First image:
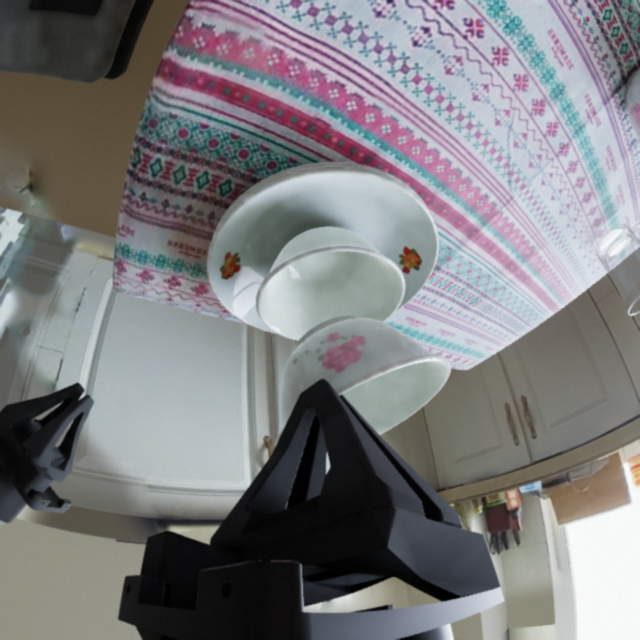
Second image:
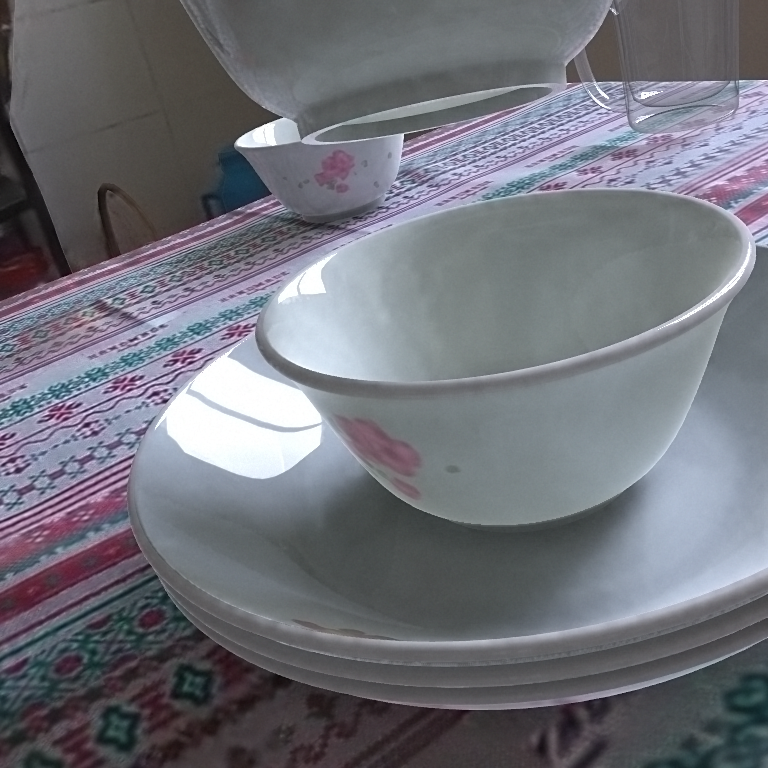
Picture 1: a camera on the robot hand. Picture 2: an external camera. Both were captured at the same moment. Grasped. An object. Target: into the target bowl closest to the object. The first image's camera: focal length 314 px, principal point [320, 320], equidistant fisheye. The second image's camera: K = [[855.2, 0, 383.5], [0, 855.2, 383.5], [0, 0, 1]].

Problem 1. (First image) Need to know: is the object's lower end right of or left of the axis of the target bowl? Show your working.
Leading end at [331, 344], target bowl at [332, 303]
Gap along the axis ≈ 35.7 mm
Pushed straight in, it lands at [324, 300]
Its miss has a component of 7.1 px left
Scale that way ≈ 1.41 px/mm
Offset = 7.1 / 1.41 = 5.0 mm
Final answer: Left

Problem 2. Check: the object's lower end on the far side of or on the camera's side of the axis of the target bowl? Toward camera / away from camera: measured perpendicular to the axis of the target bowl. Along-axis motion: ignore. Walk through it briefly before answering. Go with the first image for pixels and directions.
The first image: leading end at [331, 344], target bowl at [332, 303]
The second image: leading end at [432, 116], target bowl at [492, 268]
Let g be the gap along the axis, d the offset away from the first image's camera, and s the offset to the right in the first image
s ≈ -5.0 mm
In the first image it looks 25.6 mm out along the axis: 0.8 g + 0.6 d + 0.01 s = 25.6
In the second image it looks -6.1 mm across the axis (right is positive): 0.97 d + 0.23 s = -6.1
Solving: g = 35.9 mm, d = -5.1 mm
Final answer: Camera's side

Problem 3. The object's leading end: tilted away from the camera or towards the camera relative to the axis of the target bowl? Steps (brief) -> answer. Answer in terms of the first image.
If it were straight, the object would be seen about 61° from end-on
It's seen about 59° from end-on
Its rear end leans 61 - 59 = 2° towards the camera, so its leading end points away from the camera
Final answer: Away

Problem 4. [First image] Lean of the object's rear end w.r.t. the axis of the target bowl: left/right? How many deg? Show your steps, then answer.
Leading end at [331, 344]
50 mm back along its center line: [365, 412]
If it were straight, that would be at [343, 420]
The difference has a component of 23.9 px right
At about 1.76 px/mm, that's 23.9 / 1.76 = 13.6 mm
Its rear end leans asin(13.6 / 50) = 16° that way, so its leading end points left
Final answer: Right, 16 deg
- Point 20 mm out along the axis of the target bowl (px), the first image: [336, 327]
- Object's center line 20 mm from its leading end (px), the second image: [414, 12]
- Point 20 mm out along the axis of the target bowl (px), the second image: [475, 181]
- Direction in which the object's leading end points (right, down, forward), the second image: [0.19, 0.96, 0.19]
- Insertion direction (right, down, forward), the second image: [0.23, 0.87, 0.44]
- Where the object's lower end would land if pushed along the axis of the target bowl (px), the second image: [465, 280]

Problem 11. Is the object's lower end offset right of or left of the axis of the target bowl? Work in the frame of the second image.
Left
